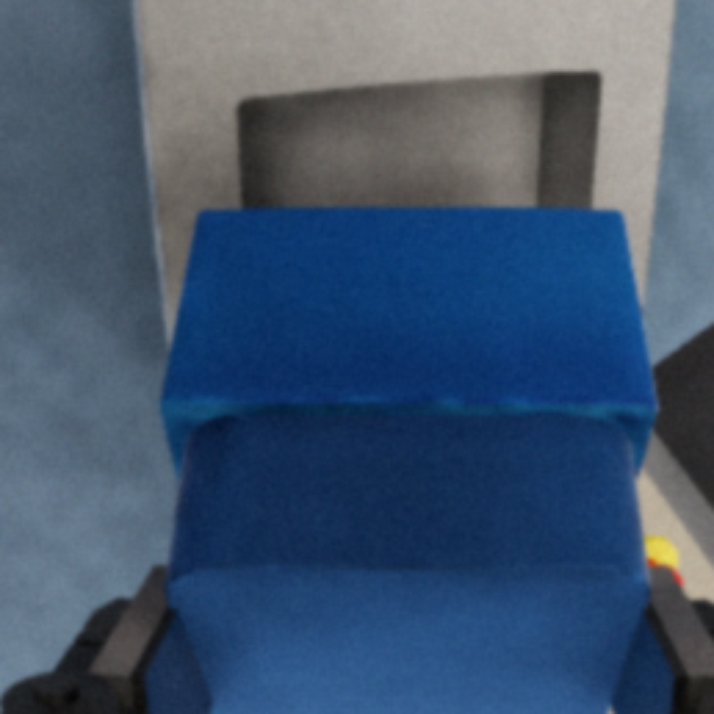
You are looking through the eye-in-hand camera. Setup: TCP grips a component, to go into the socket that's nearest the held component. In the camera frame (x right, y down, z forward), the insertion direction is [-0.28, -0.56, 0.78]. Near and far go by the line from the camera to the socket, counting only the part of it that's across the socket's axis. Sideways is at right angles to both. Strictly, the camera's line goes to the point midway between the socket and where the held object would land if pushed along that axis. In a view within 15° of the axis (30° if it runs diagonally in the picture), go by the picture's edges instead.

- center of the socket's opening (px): (424, 252)
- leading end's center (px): (409, 353)
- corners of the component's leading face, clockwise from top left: (194, 208), (626, 209), (577, 468), (241, 467)
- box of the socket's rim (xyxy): [234, 69, 602, 427]
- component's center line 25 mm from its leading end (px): (409, 475)
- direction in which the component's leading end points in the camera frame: [-0.01, -0.79, 0.61]
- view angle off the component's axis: 48°
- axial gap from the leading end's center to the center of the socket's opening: 21 mm
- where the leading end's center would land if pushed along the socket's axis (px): (379, 296)
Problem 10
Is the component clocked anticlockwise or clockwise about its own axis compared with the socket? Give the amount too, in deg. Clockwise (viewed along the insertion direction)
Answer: anticlockwise, 2°
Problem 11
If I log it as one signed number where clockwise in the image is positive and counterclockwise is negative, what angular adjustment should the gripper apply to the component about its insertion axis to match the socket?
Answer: 2°
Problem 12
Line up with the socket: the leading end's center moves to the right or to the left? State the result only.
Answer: right
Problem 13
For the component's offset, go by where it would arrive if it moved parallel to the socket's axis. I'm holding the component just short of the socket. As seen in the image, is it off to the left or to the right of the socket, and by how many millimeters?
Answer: To the left, 11 mm
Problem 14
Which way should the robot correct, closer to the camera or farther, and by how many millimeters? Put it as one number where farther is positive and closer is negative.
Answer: -3 mm
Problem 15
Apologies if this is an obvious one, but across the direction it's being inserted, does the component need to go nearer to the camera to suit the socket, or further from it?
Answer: nearer
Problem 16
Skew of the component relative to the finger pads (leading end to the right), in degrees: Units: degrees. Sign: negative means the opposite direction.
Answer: 0
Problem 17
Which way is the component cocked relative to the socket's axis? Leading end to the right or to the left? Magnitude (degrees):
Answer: right, 21°
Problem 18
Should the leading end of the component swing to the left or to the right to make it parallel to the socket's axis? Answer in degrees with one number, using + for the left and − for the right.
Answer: 21
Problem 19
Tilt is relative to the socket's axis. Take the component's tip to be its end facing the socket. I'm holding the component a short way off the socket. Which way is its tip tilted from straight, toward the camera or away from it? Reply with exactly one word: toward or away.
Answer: toward
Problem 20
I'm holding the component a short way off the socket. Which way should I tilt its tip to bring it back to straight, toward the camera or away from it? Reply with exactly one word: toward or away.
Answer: away
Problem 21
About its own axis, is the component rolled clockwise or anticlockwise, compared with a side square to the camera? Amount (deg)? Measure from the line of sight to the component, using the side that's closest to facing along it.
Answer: 0°
